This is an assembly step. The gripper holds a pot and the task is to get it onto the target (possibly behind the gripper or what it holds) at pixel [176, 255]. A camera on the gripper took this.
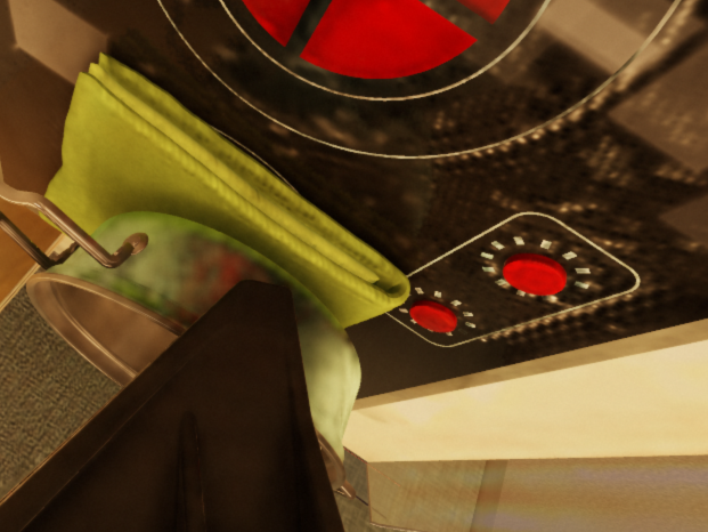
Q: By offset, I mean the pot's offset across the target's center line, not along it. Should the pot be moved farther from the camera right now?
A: Yes

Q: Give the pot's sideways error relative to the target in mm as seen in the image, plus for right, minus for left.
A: +21.8 mm
